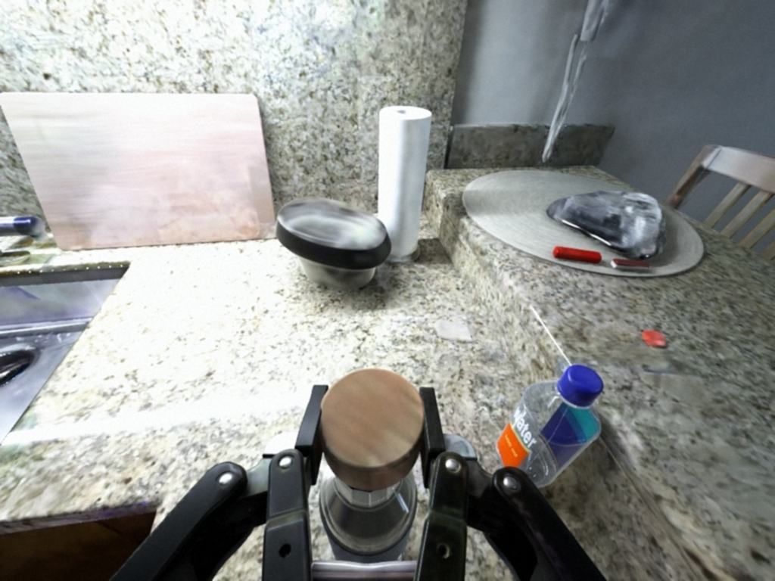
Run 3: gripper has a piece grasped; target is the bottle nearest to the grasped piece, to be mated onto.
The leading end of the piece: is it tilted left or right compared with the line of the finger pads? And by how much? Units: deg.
0°
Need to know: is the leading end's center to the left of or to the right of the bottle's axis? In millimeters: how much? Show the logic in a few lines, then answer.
Leading end at (372, 436), bottle at (367, 454)
Gap along the axis ≈ 33.9 mm
Pushed straight on, it lands at (371, 464)
Its miss has a component of 4.4 px right
Scale that way ≈ 1.81 px/mm
Offset = 4.4 / 1.81 = 2.4 mm
Answer: right, 2.4 mm
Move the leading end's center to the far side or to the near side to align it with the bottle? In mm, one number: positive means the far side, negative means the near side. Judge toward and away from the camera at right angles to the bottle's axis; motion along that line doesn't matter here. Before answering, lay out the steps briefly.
Leading end at (372, 436), bottle at (367, 454)
Gap along the axis ≈ 33.9 mm
Pushed straight on, it lands at (371, 464)
Its miss has a component of 10.6 px to the near side
Scale that way ≈ 1.91 px/mm
Offset = 10.6 / 1.91 = 5.5 mm
Answer: 5.5
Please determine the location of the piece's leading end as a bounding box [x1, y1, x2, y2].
[322, 392, 420, 491]
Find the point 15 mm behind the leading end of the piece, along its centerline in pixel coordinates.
(372, 420)
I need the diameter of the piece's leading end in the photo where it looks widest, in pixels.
100 px
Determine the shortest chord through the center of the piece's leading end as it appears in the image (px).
97 px
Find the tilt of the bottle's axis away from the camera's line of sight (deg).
22°
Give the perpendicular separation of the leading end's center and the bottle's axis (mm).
6.1 mm
